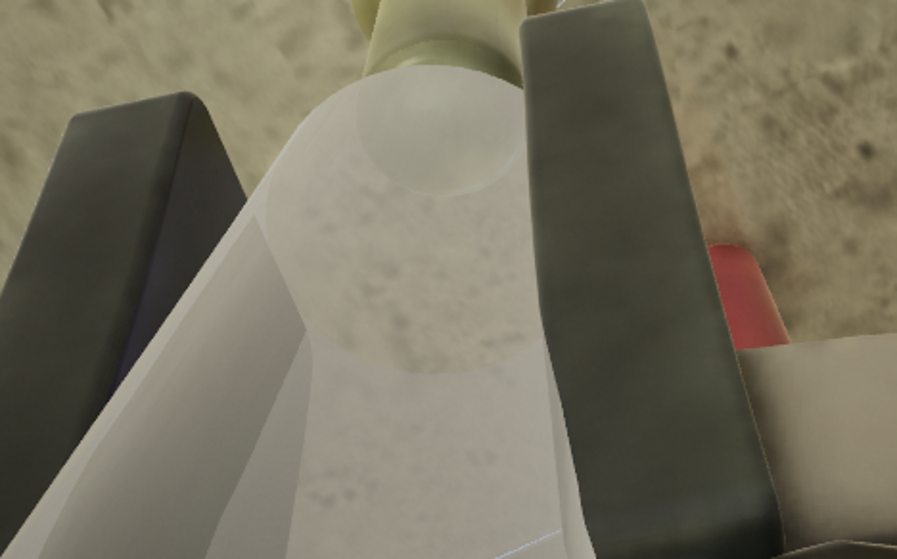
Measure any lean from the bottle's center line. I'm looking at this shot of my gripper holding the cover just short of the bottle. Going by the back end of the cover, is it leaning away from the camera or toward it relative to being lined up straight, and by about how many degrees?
Toward the camera, 8°
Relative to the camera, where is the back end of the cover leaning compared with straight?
Toward the camera
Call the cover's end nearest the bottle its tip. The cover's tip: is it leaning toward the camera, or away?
away
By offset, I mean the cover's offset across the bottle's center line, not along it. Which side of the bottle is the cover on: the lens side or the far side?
the far side
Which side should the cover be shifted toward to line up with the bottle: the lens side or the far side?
the lens side
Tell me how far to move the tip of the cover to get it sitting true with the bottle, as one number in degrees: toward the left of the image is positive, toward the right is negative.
4°
